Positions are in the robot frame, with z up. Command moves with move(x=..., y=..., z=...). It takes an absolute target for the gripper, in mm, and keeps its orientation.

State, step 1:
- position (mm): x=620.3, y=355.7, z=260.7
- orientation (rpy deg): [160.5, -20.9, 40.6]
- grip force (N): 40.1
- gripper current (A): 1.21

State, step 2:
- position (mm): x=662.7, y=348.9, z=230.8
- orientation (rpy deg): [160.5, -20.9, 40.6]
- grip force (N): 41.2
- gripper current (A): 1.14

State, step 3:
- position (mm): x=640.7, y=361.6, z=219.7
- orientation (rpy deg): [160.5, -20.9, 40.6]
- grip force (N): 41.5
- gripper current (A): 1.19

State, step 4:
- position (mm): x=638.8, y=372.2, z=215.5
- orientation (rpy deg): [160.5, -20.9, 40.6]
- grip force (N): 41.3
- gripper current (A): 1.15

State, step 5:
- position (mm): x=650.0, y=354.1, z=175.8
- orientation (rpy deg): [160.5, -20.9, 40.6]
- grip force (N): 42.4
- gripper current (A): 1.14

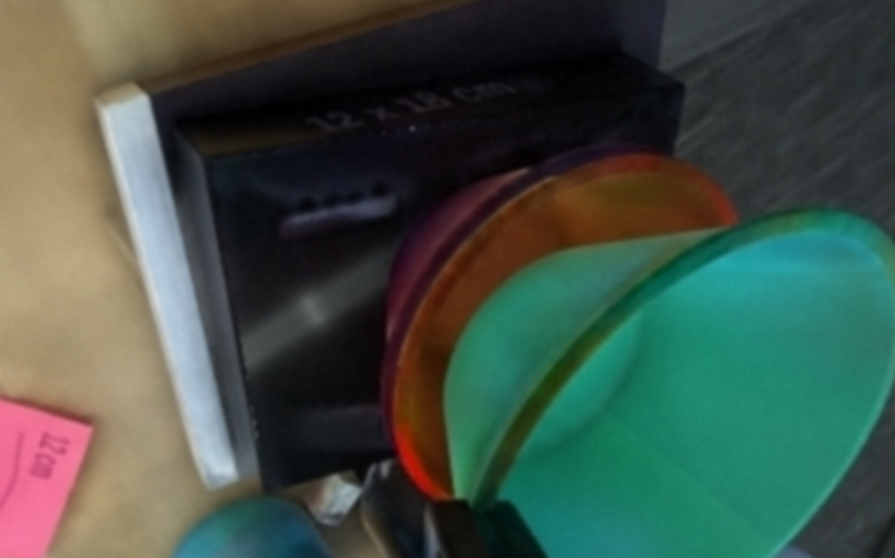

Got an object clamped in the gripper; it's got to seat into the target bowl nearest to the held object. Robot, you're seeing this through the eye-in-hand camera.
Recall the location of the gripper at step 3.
x=640.7, y=361.6, z=219.7
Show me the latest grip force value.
42.4 N
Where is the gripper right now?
x=650.0, y=354.1, z=175.8
